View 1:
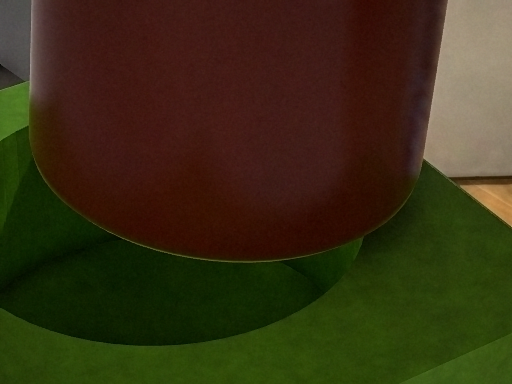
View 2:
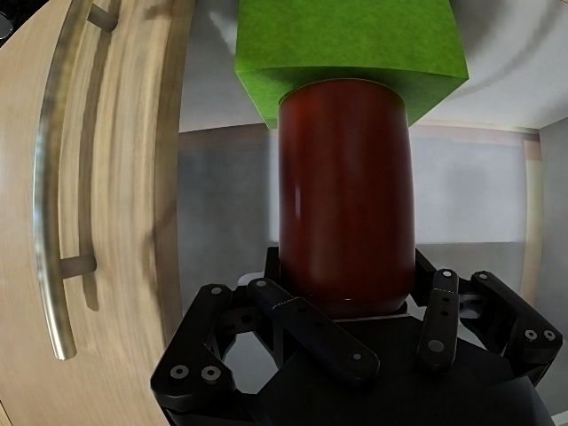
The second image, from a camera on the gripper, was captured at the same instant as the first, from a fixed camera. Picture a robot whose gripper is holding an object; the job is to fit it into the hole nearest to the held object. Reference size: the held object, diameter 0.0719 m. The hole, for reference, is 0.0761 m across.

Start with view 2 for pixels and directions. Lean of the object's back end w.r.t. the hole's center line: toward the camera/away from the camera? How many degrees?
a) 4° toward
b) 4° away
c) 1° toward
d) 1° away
a
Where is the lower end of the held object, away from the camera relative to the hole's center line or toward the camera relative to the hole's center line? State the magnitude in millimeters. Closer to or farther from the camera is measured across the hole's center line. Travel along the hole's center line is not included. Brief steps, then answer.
View 2: leading end at [341, 105], hole at [339, 105]
View 1: leading end at [224, 158], hole at [156, 211]
Let g be the gap along the axis, d the offset away from view 2's camera, and s the offset to the right in view 2
s ≈ 0.9 mm
In view 2 it looks 0.1 mm out along the axis: 0.94 g + 0.34 d = 0.1
In view 1 it looks 12.7 mm across the axis (right is positive): -0.8 d + 0.6 s = 12.7
Solving: g = 5.6 mm, d = -15.2 mm
Answer: Toward, 15.2 mm
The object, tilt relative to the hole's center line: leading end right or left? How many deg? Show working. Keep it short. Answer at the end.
Leading end at [341, 105]
50 mm back along its center line: [346, 193]
If it were straight, that would be at [343, 193]
The difference has a component of 2.2 px right
At about 1.85 px/mm, that's 2.2 / 1.85 = 1.2 mm
Its back end leans asin(1.2 / 50) = 1° that way, so its leading end points left
Answer: Left, 1°
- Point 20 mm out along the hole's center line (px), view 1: [155, 119]
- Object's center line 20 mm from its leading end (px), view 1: [233, 64]
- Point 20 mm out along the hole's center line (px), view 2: [341, 136]
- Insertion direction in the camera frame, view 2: [0.00, -1.00, -0.03]
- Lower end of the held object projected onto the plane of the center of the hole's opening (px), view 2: [340, 96]
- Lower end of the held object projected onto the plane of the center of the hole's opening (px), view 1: [224, 183]
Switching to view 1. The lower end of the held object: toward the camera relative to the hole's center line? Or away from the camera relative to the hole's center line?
Away
